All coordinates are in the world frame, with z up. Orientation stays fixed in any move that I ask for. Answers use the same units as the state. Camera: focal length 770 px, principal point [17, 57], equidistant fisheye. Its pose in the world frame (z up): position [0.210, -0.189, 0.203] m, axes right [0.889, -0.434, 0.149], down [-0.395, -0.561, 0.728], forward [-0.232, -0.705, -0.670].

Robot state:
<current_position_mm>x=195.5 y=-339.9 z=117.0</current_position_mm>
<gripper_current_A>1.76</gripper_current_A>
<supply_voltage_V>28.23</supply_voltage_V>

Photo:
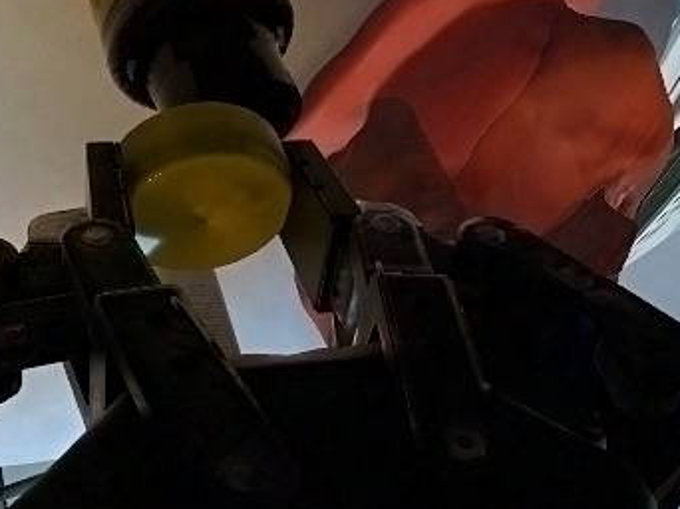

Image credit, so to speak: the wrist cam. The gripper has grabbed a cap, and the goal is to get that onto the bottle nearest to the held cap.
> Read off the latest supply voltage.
28.23 V
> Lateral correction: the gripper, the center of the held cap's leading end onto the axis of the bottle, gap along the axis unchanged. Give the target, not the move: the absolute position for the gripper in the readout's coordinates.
x=207.9 y=-342.7 z=117.0
